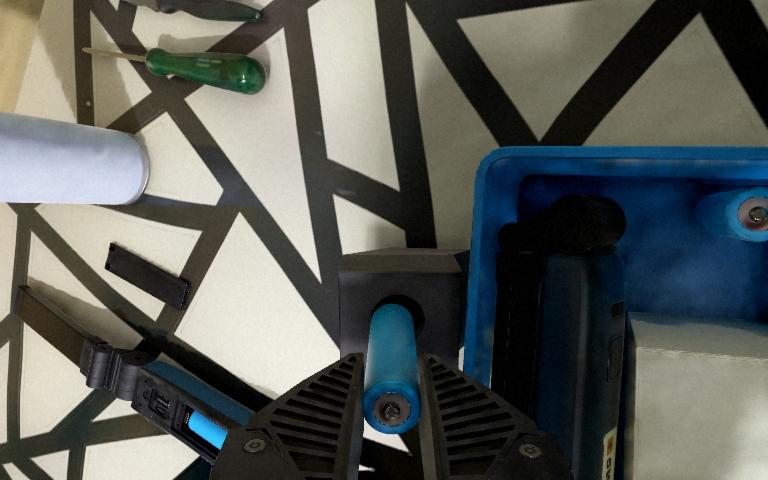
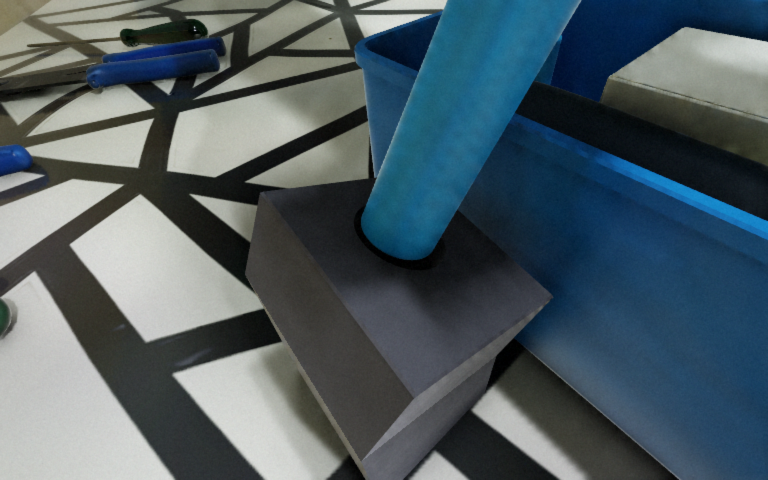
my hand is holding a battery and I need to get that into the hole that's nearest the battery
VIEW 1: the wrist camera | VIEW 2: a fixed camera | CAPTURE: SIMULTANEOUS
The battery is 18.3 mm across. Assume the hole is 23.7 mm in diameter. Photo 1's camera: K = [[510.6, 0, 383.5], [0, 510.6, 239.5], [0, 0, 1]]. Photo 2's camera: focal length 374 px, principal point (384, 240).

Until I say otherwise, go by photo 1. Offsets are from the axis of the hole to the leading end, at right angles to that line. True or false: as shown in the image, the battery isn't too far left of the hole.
False
